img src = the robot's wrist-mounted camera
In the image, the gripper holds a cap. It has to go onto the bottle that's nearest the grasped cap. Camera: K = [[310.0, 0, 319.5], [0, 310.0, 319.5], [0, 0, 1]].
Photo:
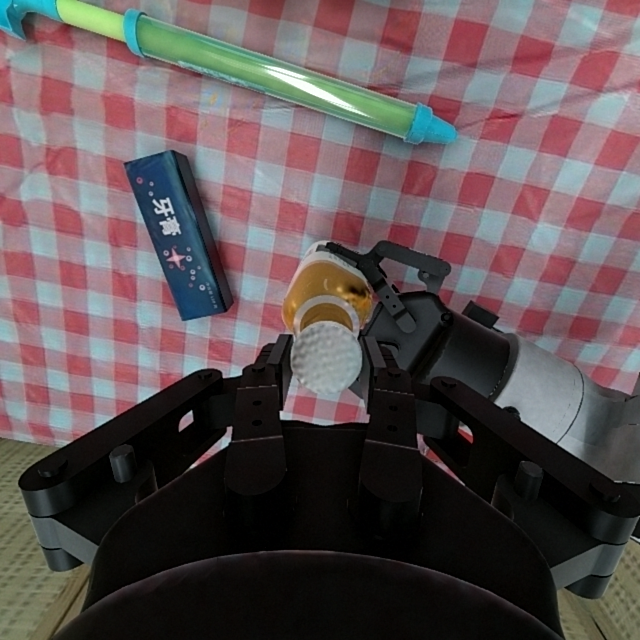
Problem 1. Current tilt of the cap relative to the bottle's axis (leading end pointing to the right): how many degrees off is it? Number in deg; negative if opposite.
0
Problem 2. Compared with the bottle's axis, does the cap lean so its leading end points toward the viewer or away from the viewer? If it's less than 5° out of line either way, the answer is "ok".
away
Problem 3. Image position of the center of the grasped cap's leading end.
(326,354)
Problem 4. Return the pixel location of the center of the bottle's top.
(326,334)
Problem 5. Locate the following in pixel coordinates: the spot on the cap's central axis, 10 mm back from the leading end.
(326,358)
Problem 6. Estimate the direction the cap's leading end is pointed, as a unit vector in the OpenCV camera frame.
[0.03, -0.06, 1.00]
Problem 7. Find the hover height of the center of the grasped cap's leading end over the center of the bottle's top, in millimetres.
25 mm
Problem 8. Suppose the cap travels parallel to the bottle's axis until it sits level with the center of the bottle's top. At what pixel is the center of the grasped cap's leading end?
(326,335)
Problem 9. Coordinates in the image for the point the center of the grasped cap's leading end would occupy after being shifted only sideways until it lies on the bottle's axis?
(325,354)
